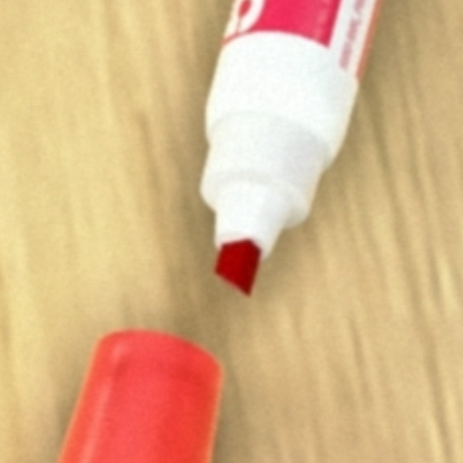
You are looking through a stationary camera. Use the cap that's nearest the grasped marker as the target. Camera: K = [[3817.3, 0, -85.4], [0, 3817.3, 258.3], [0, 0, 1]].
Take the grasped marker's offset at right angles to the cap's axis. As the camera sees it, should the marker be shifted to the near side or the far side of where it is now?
the far side

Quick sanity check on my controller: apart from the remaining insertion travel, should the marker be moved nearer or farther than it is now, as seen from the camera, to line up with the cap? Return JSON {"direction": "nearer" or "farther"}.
{"direction": "farther"}

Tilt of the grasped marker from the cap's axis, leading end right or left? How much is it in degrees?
2 degrees left

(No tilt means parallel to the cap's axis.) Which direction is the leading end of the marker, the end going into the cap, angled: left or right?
left

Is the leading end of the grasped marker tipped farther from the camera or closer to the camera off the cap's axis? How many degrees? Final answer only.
4 degrees closer

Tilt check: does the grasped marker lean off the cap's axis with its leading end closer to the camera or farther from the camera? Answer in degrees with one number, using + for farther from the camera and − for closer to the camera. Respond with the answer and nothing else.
-4

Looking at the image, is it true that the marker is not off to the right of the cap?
No

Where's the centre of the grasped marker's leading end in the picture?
[235, 293]

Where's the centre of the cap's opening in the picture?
[159, 360]

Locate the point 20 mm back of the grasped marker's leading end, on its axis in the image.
[273, 148]

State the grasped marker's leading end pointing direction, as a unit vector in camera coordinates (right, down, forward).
[-0.26, 0.84, -0.48]

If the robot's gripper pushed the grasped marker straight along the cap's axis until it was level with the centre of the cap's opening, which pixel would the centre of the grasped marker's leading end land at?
[223, 343]

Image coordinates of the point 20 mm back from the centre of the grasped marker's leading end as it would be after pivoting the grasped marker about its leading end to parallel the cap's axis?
[268, 141]

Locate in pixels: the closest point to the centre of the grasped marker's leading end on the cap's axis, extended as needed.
[170, 310]
